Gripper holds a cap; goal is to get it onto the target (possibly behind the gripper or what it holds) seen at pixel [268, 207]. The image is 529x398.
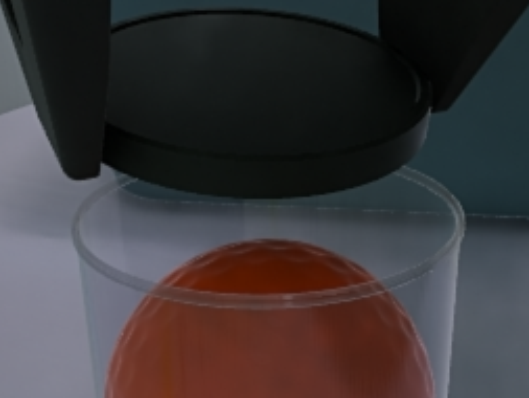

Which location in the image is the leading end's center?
(246, 107)

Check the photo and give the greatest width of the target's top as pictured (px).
395

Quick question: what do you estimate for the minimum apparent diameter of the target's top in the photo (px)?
150

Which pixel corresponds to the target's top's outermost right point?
(462, 203)

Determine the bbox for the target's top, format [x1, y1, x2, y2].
[69, 146, 464, 297]

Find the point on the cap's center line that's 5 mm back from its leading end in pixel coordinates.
(248, 70)

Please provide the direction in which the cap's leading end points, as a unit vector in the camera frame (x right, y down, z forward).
[-0.07, 0.81, 0.58]

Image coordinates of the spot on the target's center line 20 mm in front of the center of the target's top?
(265, 37)

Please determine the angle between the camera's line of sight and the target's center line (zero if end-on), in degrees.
68

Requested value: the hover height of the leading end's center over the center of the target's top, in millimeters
7.7

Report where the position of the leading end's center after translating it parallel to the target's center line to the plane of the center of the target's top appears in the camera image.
(248, 163)

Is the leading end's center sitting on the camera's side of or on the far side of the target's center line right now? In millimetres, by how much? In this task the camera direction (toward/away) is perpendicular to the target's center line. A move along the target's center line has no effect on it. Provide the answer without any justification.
16.0 mm to the far side

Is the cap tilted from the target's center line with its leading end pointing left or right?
left

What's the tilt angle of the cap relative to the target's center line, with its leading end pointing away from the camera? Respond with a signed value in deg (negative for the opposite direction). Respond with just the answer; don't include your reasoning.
+9
